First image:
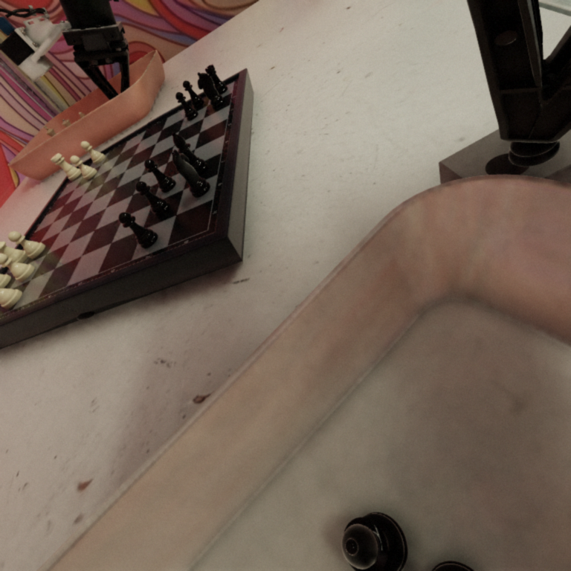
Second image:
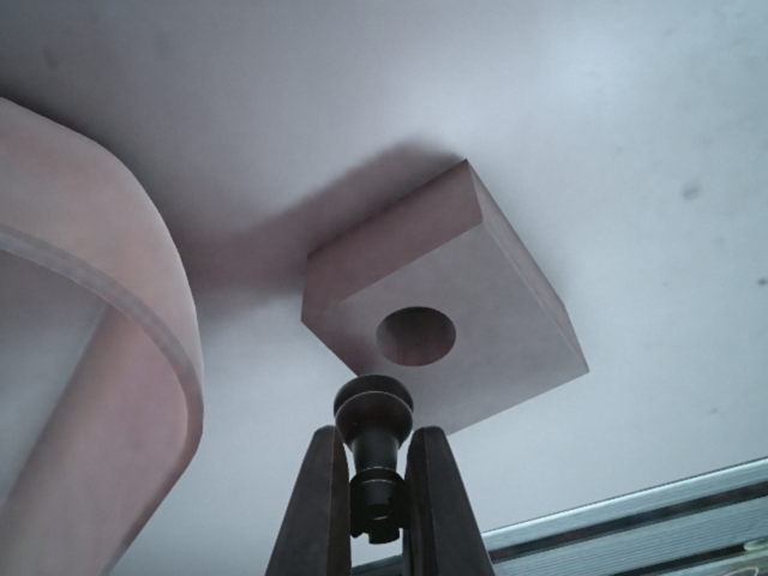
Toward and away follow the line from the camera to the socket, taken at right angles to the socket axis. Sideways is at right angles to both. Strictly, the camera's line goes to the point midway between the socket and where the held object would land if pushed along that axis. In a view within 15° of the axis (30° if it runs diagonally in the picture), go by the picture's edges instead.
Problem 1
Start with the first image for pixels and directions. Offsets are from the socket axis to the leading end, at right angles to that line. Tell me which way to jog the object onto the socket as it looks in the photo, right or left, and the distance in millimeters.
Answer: Left, 6.7 millimeters
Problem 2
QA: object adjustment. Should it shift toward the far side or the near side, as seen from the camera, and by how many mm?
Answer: Far side, 6.4 mm
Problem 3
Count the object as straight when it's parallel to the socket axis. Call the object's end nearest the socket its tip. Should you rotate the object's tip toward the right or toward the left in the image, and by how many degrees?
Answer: Toward the left, 4°
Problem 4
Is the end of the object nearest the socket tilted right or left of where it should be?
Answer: right
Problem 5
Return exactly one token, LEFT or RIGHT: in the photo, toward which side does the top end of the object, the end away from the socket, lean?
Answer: LEFT
